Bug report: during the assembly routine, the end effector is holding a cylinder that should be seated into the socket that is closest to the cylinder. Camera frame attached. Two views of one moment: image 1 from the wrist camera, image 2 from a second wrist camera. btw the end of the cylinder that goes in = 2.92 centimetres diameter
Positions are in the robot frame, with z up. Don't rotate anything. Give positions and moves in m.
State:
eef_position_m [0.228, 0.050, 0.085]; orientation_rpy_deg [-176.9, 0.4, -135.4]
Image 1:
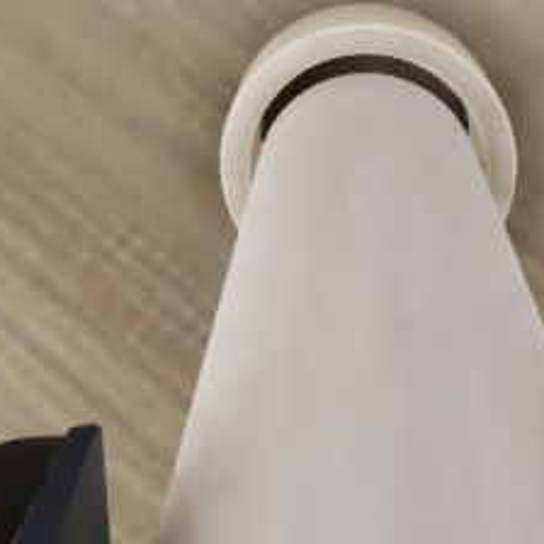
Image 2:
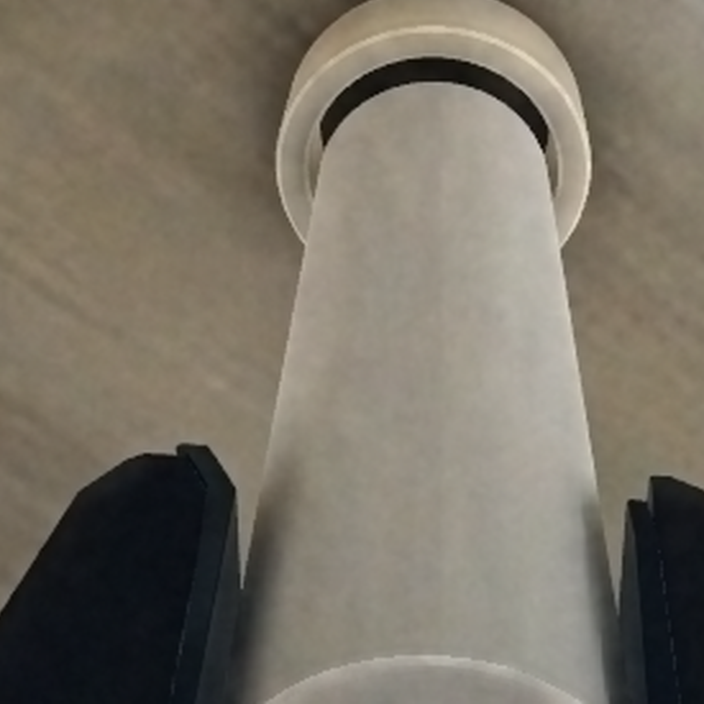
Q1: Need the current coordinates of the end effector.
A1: [0.228, 0.050, 0.085]

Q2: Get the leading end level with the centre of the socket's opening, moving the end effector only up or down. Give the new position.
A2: [0.228, 0.050, 0.082]

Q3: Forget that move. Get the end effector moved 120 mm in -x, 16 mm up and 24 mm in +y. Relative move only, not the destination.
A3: [-0.120, 0.024, 0.016]
